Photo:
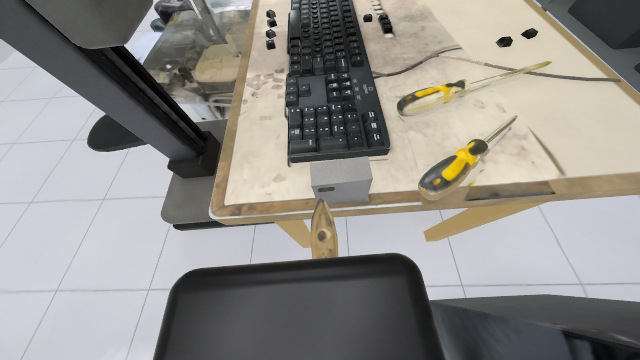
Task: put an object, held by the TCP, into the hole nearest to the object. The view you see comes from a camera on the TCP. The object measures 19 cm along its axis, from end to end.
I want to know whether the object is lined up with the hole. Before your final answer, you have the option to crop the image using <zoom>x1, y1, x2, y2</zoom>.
<zoom>270, 150, 370, 250</zoom>
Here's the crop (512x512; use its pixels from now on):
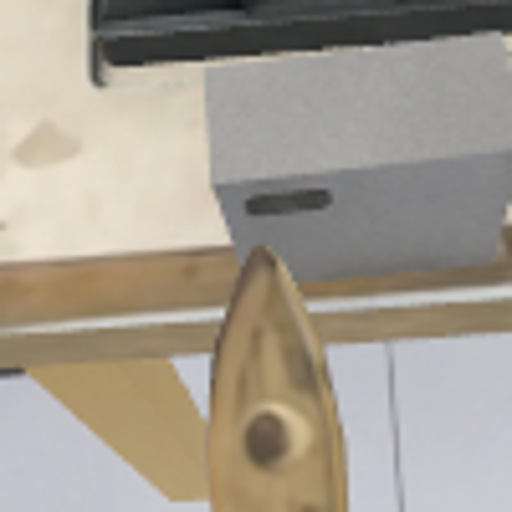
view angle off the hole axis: 66.3°
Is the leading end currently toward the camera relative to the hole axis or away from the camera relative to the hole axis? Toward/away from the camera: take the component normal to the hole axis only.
toward
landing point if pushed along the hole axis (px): (256, 186)
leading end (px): (261, 247)
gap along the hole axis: 11.7 mm
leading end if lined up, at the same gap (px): (293, 261)
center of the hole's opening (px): (287, 203)
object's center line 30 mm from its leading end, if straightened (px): (275, 419)
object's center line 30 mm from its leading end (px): (274, 421)
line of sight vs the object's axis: 72.9°
